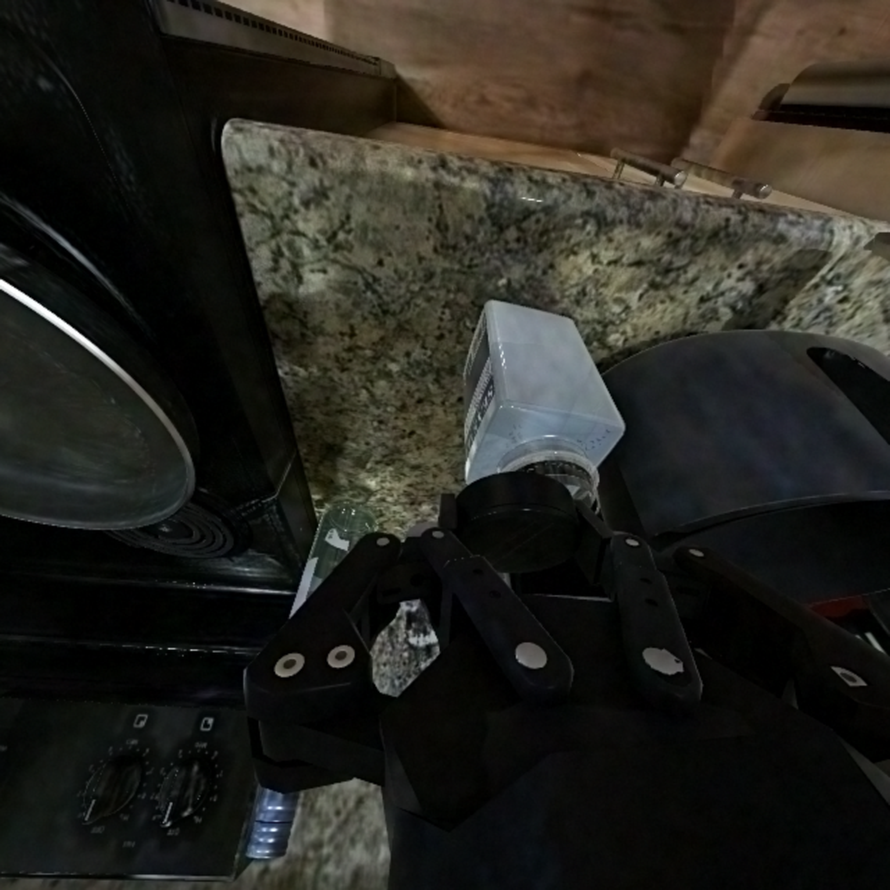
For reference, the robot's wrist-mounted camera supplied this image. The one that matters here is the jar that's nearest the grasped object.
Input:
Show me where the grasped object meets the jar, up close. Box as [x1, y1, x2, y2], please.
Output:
[380, 310, 680, 610]
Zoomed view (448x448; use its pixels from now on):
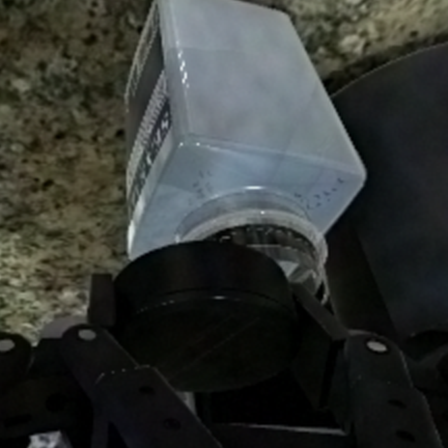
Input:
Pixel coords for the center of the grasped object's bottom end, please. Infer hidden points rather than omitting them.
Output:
(197, 295)
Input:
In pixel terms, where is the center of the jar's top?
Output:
(254, 300)
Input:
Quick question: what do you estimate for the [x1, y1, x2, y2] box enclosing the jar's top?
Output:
[183, 256, 329, 336]
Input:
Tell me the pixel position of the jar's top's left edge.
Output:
(183, 309)
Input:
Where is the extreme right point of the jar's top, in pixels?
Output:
(330, 291)
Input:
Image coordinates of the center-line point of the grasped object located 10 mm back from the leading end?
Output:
(200, 324)
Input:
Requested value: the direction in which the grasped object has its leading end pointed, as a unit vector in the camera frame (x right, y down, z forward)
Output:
[0.03, -0.71, 0.70]
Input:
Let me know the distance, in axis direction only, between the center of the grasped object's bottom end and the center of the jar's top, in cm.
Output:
0.87
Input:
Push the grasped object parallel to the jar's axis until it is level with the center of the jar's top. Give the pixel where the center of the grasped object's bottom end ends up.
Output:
(194, 273)
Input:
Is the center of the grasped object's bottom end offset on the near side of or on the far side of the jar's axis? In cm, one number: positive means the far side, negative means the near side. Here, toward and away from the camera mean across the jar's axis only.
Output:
-2.04
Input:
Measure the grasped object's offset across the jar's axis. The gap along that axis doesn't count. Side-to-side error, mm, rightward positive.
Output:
-17.9 mm
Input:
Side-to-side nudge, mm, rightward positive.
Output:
17.9 mm
